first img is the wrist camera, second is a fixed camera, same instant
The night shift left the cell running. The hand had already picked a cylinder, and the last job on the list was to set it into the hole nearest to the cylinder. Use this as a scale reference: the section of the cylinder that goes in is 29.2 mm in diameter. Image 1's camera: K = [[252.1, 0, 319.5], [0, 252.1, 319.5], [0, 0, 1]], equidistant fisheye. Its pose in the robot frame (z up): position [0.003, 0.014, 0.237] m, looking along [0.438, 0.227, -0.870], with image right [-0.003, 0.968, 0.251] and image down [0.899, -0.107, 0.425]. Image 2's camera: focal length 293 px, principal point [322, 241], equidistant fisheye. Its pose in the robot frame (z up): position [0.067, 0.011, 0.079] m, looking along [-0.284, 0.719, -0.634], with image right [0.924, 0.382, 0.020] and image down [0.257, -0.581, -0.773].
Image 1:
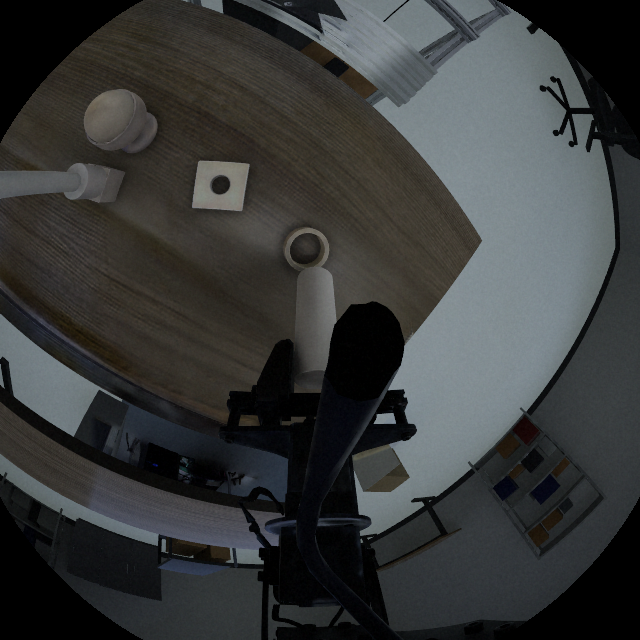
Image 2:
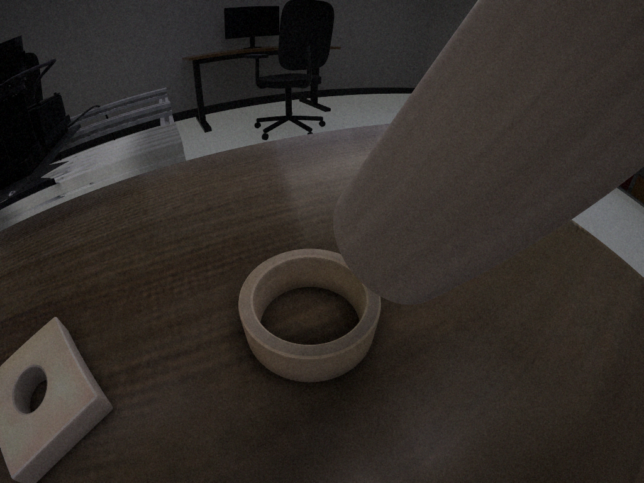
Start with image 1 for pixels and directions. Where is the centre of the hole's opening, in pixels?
[307, 250]
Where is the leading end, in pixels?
[315, 279]
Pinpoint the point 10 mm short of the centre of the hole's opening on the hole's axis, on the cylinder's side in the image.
[310, 252]
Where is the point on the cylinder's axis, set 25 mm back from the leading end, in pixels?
[315, 302]
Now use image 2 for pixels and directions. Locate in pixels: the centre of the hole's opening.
[309, 293]
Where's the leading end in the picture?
[397, 237]
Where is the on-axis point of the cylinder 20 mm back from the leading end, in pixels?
[461, 180]
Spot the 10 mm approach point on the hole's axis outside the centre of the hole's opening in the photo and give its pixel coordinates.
[309, 268]
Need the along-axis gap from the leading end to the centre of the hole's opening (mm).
26.7
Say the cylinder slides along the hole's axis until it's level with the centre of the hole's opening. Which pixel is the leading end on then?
[378, 314]
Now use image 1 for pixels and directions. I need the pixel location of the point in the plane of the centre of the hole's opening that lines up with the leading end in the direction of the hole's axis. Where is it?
[308, 271]
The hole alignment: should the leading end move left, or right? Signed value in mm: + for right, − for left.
-0.3
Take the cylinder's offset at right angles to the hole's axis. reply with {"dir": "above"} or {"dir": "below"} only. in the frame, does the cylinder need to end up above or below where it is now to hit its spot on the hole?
{"dir": "above"}
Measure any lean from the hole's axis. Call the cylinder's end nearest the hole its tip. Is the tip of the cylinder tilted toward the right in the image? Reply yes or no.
yes
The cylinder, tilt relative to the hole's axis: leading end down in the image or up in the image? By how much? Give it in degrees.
26° up
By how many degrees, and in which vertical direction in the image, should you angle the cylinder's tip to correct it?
26° down
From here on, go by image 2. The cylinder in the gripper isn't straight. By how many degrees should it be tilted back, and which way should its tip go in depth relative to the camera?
19°, tip toward the camera
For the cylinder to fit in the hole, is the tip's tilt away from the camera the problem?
Yes
